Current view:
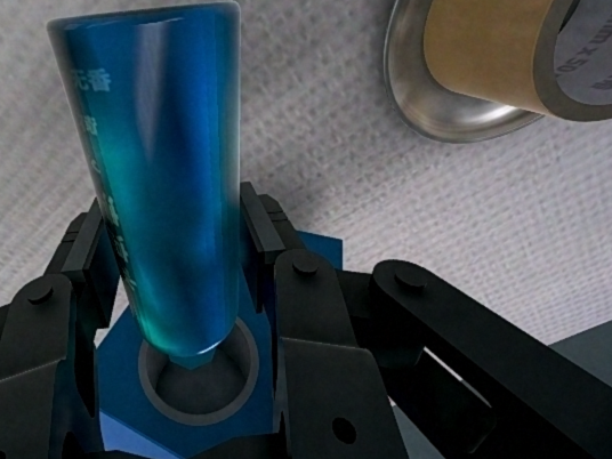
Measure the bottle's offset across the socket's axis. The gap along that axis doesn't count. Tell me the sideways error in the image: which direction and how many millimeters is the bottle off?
Left, 2 mm
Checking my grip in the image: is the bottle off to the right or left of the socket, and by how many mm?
Left, 2 mm
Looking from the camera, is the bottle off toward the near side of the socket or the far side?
Far side
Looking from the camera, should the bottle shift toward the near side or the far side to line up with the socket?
Near side
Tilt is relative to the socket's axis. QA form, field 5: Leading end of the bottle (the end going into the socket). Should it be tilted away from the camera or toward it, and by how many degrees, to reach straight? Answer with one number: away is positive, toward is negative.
-2°
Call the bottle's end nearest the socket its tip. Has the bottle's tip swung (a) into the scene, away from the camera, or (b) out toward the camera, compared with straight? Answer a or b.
a
